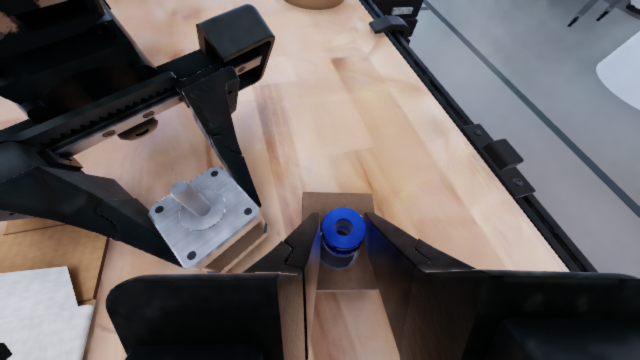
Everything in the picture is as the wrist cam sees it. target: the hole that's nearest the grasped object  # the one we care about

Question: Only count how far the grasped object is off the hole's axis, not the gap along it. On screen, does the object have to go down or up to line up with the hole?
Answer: Down

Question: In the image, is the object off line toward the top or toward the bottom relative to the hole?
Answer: Toward the top

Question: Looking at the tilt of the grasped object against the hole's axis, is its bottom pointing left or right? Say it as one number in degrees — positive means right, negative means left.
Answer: 6

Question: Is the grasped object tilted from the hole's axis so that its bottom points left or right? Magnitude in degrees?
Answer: right, 6°

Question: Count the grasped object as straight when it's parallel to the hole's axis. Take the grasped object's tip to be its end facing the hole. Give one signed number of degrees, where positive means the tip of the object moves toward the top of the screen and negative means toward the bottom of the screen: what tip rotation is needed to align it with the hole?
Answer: 5
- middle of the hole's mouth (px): (337, 245)
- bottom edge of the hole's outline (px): (338, 267)
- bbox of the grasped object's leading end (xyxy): [322, 219, 361, 257]
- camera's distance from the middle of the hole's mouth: 11.9 cm
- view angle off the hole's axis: 15°

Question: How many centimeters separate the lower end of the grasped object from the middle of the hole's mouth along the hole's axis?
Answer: Unclear from nearly end-on: about 0.4 to 1.7 cm. A look from the side would help.
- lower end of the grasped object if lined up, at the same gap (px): (339, 241)
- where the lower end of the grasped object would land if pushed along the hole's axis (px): (339, 241)
